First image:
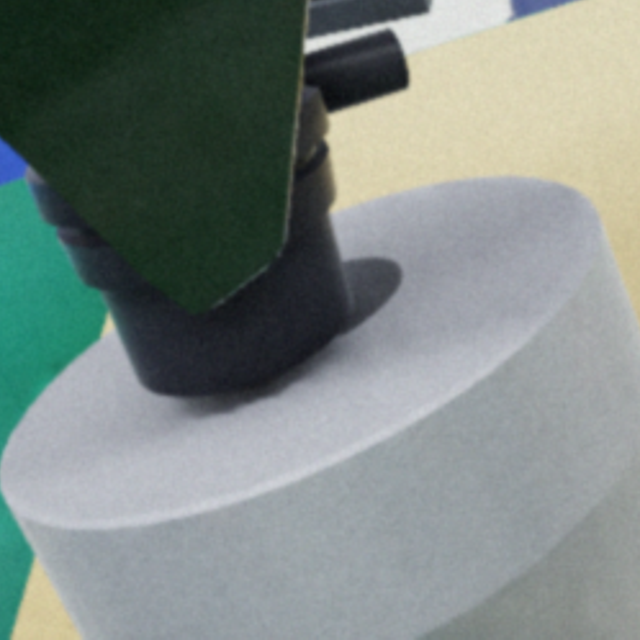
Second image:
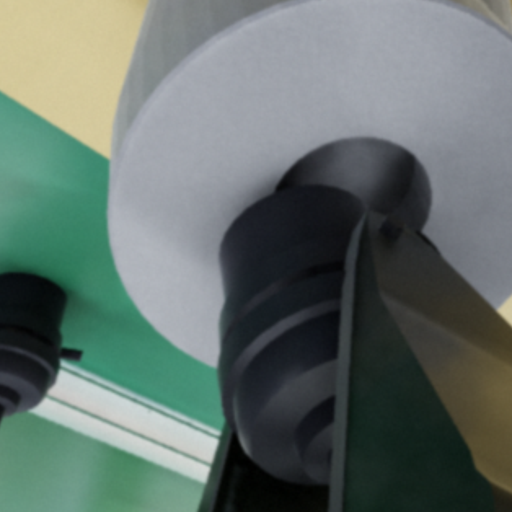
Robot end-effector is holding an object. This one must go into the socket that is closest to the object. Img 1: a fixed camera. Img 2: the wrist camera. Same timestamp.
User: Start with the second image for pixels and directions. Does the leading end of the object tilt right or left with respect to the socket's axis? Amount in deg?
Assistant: left, 1°
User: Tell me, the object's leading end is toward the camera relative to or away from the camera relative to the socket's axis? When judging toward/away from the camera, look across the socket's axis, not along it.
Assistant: away
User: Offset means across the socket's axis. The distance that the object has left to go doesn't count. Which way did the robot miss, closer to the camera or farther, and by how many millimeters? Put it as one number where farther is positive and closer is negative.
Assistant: +2 mm
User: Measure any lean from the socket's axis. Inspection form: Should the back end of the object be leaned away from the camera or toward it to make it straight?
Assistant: The back end should be leaned 8° toward the camera.
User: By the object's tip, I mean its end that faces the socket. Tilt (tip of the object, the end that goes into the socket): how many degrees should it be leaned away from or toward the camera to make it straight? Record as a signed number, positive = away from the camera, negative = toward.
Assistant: 8°
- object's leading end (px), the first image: [245, 332]
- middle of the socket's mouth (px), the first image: [299, 311]
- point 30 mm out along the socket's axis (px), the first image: [210, 112]
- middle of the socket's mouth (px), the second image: [351, 209]
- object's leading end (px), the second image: [298, 247]
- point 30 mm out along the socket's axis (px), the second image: [393, 323]
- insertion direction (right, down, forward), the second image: [-0.22, -0.42, 0.88]
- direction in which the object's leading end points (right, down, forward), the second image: [-0.27, -0.52, 0.81]
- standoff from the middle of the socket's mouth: 4 mm
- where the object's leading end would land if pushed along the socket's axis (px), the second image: [295, 235]
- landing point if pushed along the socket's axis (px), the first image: [256, 356]
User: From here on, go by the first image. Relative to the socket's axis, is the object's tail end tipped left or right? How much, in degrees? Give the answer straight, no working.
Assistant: right, 6°
